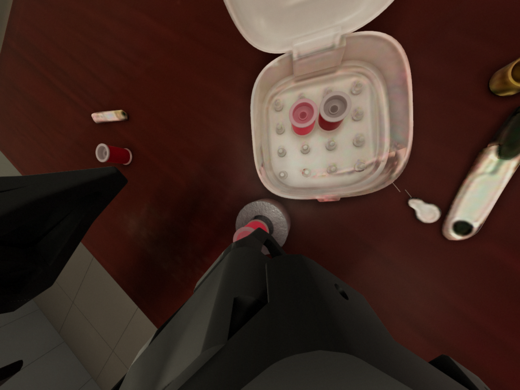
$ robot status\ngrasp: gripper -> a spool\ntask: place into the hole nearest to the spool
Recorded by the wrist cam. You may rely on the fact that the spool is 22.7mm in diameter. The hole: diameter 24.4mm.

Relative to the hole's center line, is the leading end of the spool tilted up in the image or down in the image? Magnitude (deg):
0°
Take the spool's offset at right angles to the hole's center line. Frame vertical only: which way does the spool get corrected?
Toward the top
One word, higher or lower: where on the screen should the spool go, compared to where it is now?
higher
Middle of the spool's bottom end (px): (257, 231)
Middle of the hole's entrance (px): (260, 228)
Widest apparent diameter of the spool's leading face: 25 px
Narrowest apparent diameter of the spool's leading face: 23 px
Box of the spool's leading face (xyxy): [245, 219, 269, 243]
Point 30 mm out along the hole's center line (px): (249, 238)
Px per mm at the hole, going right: 1.0
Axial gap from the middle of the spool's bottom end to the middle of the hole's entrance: 2 mm
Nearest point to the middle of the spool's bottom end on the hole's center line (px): (259, 228)
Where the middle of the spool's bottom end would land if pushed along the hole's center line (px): (257, 230)
